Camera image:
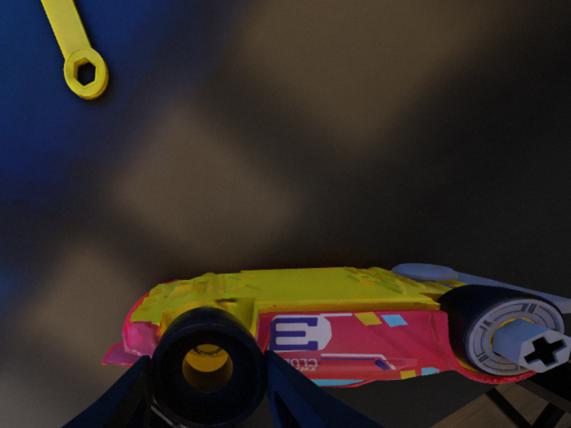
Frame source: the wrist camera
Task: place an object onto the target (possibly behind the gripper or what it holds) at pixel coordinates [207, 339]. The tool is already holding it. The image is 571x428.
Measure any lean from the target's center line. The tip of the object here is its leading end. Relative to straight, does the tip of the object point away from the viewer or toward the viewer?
away

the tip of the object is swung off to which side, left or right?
left
